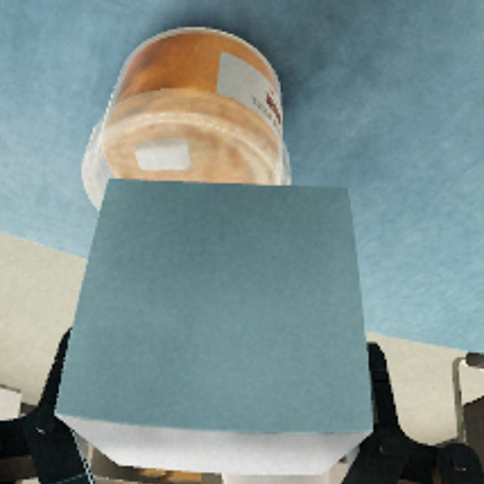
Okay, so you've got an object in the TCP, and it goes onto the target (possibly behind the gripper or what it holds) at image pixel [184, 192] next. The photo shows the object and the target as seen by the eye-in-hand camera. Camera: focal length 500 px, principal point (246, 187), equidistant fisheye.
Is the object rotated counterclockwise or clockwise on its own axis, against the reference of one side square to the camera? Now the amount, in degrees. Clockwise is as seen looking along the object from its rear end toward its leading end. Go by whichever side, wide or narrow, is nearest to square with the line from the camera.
Counterclockwise, 2.2 degrees

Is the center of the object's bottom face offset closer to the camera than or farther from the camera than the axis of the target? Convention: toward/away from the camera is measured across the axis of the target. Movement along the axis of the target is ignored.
Closer

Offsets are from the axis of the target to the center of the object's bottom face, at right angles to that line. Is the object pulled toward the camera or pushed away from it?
pulled

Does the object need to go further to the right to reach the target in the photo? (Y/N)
N

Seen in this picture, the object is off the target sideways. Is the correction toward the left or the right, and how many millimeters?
Toward the left, 18.1 mm

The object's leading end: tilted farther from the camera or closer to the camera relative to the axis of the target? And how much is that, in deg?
Closer, 0.6 degrees

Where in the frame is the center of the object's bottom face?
(227, 249)

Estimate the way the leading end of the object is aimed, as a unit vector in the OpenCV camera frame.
[0.03, -0.76, 0.65]

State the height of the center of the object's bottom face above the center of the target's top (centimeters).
3.54 cm

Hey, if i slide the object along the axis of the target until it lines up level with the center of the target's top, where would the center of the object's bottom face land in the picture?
(232, 172)

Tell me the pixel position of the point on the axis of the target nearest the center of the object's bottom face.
(173, 267)
